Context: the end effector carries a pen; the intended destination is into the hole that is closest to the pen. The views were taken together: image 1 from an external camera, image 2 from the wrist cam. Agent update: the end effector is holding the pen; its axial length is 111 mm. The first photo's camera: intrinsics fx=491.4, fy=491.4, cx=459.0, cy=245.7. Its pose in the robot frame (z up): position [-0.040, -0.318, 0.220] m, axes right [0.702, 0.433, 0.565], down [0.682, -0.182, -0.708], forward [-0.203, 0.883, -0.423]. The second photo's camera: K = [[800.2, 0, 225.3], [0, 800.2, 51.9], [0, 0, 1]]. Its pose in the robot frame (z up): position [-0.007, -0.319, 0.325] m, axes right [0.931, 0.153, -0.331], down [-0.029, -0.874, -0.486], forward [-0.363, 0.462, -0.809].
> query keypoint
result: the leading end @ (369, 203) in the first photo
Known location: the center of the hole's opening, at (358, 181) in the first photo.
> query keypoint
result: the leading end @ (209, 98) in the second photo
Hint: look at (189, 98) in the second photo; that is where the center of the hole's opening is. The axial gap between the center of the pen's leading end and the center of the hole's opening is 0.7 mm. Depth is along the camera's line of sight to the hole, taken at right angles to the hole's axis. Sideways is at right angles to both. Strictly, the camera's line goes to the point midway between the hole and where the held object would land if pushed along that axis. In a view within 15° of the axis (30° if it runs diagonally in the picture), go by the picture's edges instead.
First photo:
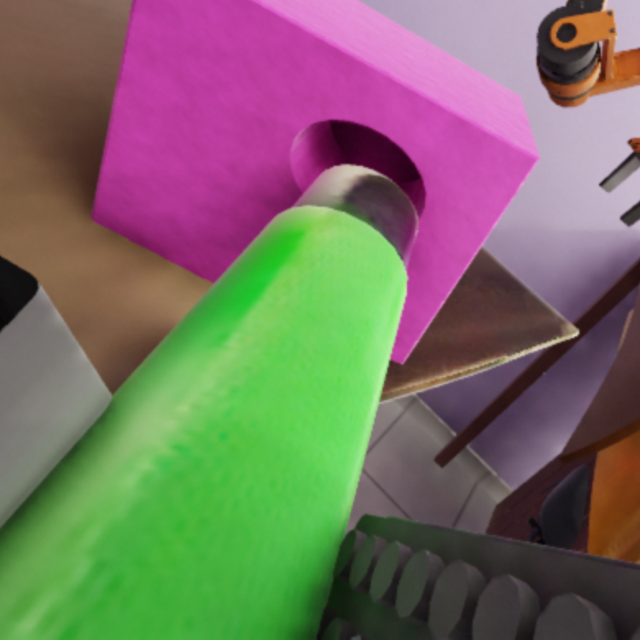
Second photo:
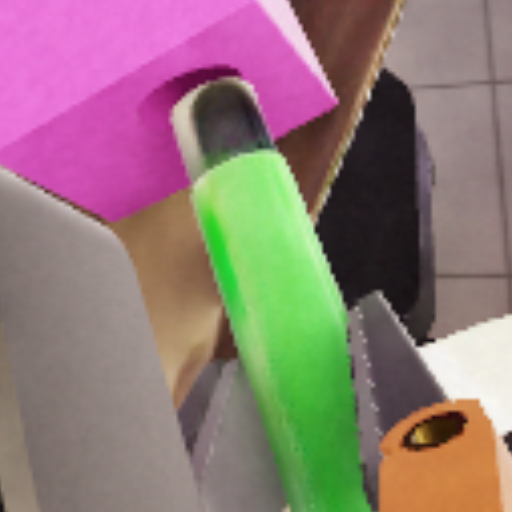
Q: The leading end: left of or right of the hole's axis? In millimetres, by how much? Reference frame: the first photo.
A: right, 3.4 mm
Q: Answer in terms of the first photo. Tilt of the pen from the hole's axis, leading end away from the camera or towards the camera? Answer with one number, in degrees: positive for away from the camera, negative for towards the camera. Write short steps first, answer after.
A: If it were straight, the pen would be seen about 27° from end-on
It's seen about 26° from end-on
Its rear end leans 27 - 26 = 1° towards the camera, so its leading end points away from the camera
Answer: 1
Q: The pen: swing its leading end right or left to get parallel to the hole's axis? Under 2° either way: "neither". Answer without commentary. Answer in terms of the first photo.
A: neither
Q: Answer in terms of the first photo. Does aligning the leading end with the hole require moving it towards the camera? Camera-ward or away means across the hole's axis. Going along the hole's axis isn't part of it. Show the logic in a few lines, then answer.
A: The first photo: leading end at (369, 203), hole at (358, 181)
The second photo: leading end at (209, 98), hole at (189, 98)
Let g be the gap along the axis, d the offset away from the first photo's camera, and s the offset to the right in the first photo
s ≈ 3.4 mm
In the first photo it looks 2.4 mm out along the axis: 0.43 g + 0.9 d - 0.04 s = 2.4
In the second photo it looks 1.4 mm out along the axis: 0.84 g + 0.53 d - 0.14 s = 1.4
Solving: g = 0.7 mm, d = 2.5 mm
Answer: yes
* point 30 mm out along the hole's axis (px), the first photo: (304, 274)
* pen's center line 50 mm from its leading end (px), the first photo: (248, 432)
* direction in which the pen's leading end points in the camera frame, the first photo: [0.05, -0.47, 0.88]
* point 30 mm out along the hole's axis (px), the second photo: (234, 218)
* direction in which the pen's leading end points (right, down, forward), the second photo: [-0.29, -0.75, 0.59]
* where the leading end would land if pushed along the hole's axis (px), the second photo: (208, 95)
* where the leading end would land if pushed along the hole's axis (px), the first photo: (370, 201)
